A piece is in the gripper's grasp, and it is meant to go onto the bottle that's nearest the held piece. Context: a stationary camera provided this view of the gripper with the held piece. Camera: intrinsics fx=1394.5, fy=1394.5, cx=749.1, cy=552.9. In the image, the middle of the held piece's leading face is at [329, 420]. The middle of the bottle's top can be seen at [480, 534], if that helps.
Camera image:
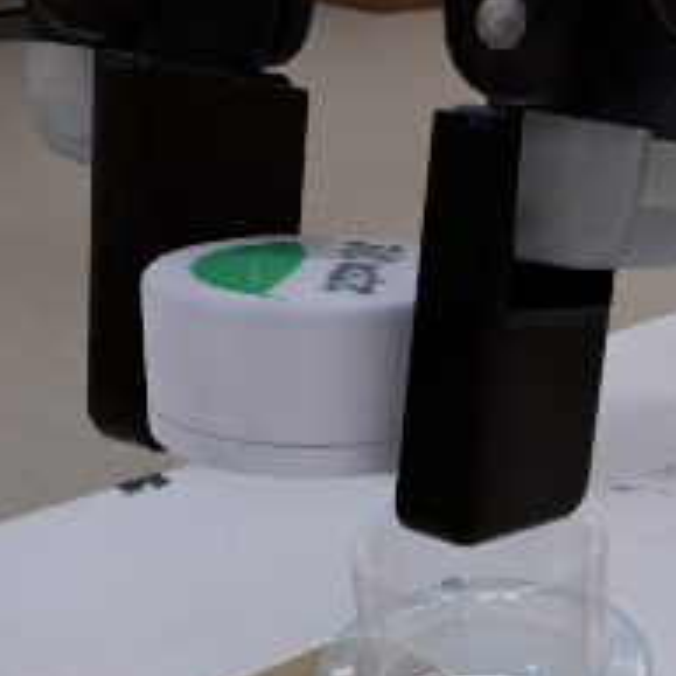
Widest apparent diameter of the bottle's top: 259 px
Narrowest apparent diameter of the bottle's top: 120 px
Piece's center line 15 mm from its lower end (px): [321, 270]
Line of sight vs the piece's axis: 71 degrees
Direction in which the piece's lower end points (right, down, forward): [-0.07, 0.91, 0.40]
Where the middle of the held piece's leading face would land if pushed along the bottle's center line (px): [338, 507]
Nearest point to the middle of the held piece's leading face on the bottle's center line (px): [476, 446]
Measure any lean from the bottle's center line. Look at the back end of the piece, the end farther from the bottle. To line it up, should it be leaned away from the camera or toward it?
Toward it
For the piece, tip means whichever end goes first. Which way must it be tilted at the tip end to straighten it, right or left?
right
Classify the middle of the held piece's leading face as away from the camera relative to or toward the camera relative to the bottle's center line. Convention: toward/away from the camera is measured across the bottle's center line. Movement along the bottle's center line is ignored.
Away
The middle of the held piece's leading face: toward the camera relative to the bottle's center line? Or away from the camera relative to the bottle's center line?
Away
